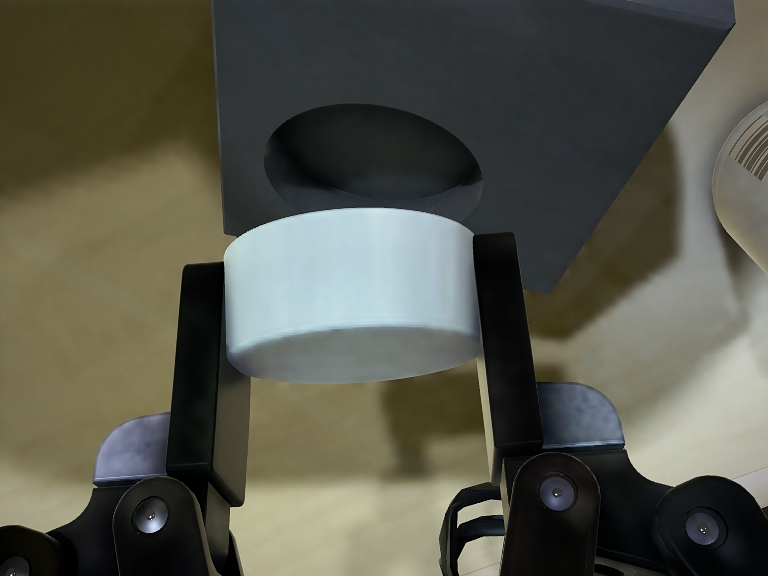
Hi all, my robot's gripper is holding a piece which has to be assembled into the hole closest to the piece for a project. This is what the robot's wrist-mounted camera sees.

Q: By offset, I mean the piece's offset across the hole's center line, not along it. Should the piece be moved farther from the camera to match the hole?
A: Yes

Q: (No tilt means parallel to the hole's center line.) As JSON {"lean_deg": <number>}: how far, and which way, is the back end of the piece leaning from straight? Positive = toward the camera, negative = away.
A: {"lean_deg": -11}

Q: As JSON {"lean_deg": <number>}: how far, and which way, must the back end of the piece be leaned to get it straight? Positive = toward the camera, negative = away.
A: {"lean_deg": 11}

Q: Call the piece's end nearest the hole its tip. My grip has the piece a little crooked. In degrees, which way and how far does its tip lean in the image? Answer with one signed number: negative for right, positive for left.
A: 12°

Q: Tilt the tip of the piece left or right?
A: Right
